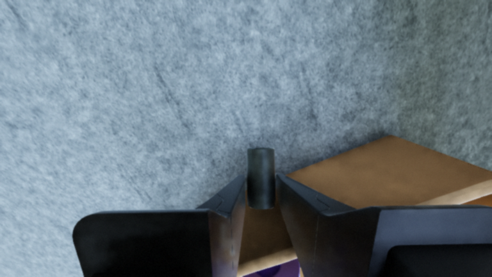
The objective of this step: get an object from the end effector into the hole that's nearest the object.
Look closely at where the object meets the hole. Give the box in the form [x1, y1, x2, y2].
[180, 57, 400, 277]
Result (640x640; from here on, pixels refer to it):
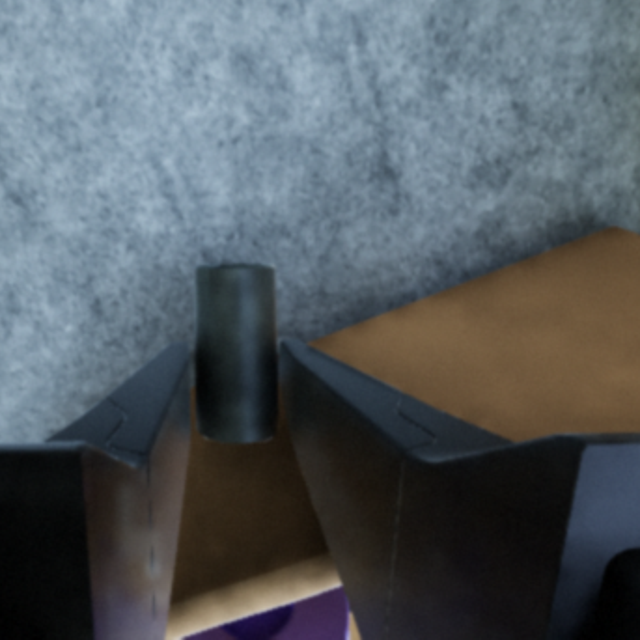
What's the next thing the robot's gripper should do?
Swing the object's rear end 5° left and 22° towards the camera, pivoting on its leading end. Then guide it straight in.
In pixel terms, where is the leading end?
[237, 429]
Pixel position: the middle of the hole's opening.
[250, 592]
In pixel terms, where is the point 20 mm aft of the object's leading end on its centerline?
[235, 337]
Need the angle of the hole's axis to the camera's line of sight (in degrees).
33
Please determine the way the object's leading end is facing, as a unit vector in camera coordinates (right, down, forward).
[0.01, 1.00, -0.04]
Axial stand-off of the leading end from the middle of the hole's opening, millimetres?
52.9 mm
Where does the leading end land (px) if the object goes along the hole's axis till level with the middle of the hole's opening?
[252, 593]
